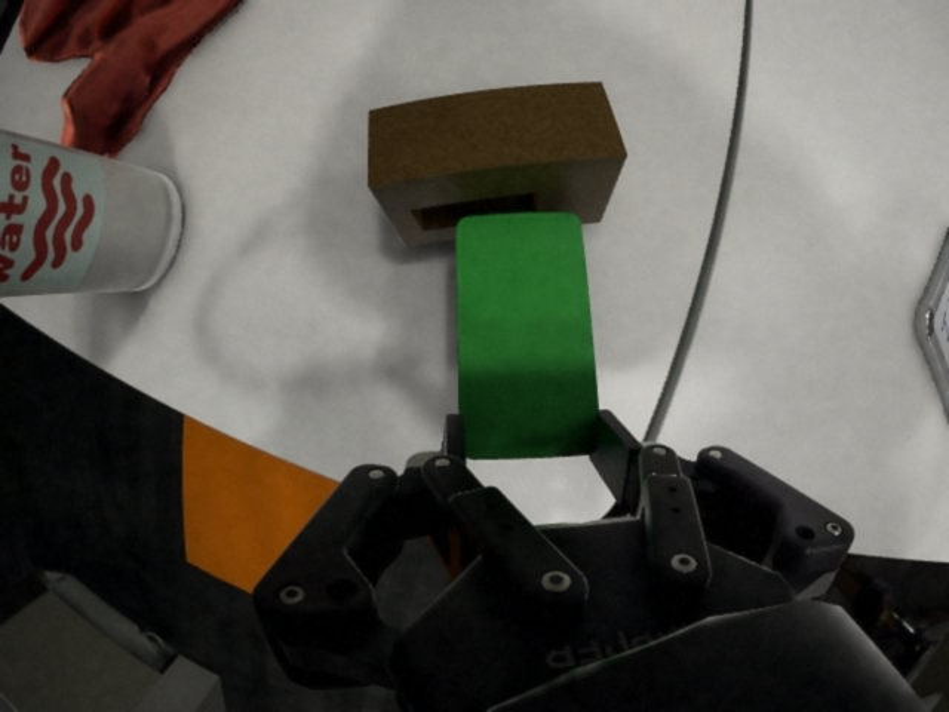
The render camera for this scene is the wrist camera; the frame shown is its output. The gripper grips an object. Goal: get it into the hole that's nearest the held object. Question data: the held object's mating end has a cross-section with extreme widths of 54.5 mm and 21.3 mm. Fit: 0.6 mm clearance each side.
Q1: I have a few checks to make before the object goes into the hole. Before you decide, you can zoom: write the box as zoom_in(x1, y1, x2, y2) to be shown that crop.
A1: zoom_in(310, 100, 760, 550)
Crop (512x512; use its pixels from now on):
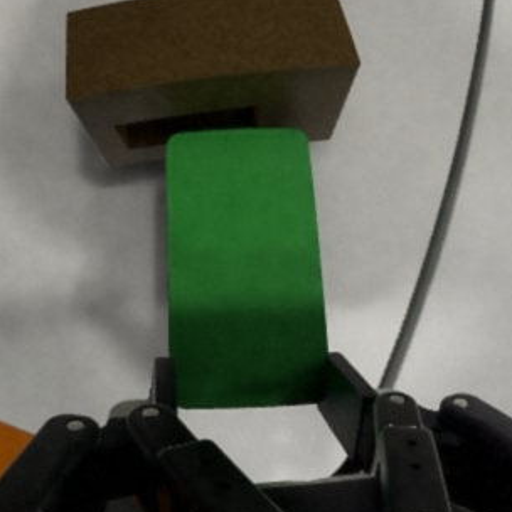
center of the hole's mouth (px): (189, 128)
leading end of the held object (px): (236, 141)
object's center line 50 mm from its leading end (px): (244, 261)
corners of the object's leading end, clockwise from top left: (172, 132), (300, 126), (294, 150), (178, 155)
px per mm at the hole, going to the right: 2.5
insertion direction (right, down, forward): [-0.11, -0.98, 0.16]
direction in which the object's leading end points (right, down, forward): [-0.03, -0.98, 0.18]
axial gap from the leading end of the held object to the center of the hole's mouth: 4.9 mm
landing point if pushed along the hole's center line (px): (234, 130)
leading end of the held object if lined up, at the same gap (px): (190, 139)
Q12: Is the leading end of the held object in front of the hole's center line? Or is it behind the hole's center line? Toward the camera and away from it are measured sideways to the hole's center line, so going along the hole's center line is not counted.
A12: behind
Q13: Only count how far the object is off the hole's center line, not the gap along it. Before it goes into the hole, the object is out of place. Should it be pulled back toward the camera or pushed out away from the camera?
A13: Pulled back
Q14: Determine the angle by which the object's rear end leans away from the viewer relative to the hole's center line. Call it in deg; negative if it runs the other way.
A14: -1
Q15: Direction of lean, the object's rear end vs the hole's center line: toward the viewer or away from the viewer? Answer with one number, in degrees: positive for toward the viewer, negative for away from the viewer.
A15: 1
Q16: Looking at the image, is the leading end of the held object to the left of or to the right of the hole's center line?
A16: right
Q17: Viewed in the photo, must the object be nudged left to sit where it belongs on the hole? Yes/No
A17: Yes
